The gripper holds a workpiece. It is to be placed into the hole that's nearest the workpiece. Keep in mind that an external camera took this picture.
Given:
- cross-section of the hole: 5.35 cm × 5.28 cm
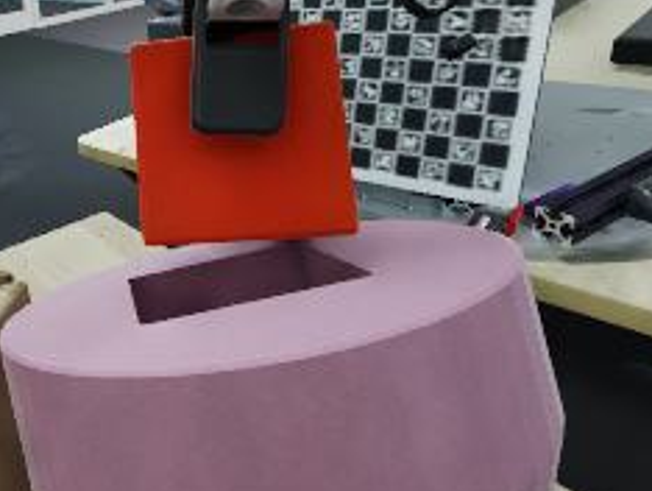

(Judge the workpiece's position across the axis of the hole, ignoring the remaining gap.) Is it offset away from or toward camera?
Away

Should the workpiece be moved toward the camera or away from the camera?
toward the camera

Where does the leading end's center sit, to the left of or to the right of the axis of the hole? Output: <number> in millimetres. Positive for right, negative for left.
5

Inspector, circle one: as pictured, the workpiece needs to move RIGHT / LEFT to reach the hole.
Left

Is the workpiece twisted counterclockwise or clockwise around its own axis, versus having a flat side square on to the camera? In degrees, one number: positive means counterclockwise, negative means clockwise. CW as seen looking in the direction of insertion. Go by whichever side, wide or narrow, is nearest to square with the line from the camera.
5

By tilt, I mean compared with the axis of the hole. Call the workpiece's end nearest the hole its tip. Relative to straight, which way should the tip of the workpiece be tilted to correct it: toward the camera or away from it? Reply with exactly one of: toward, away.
away

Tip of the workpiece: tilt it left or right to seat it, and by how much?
Right by 8°

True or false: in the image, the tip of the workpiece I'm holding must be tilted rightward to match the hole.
True

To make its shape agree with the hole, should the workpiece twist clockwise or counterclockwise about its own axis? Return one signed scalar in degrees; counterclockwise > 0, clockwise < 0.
7

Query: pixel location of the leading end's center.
(239, 237)

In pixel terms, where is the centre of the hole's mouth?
(230, 277)

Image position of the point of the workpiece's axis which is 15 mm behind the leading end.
(234, 184)

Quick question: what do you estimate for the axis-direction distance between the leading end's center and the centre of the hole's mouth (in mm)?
8

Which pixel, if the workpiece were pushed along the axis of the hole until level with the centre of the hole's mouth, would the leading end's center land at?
(245, 264)

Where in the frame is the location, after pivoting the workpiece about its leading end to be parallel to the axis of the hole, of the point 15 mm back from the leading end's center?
(226, 185)

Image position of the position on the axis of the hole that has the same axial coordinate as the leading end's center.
(223, 248)
